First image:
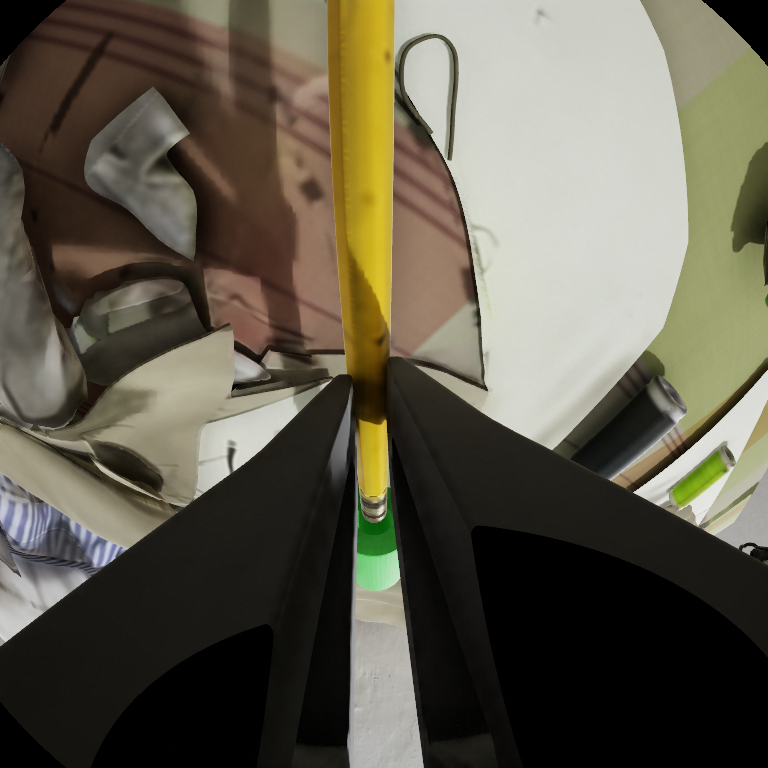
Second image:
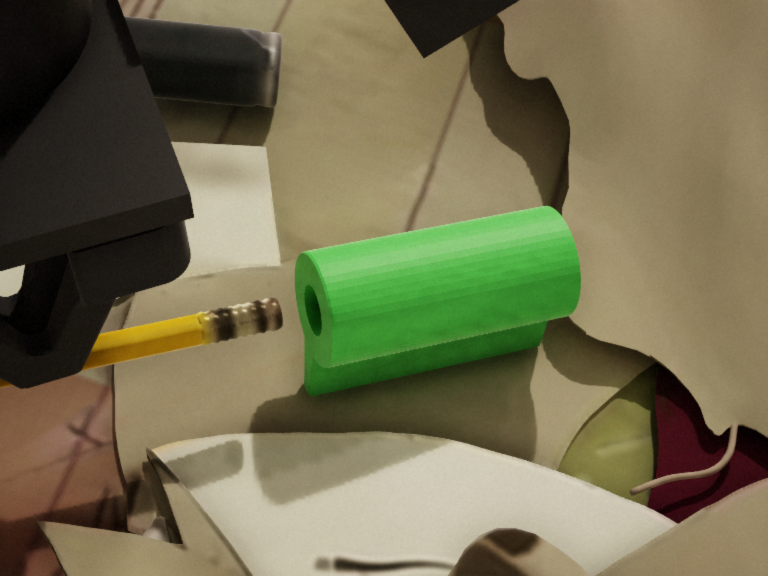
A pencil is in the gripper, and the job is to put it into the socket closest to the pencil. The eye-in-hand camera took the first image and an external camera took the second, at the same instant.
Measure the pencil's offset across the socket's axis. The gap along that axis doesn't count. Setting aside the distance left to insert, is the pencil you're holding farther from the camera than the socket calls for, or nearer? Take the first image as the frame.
Nearer

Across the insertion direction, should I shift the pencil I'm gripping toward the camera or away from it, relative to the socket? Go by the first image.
I should shift it away from the camera.
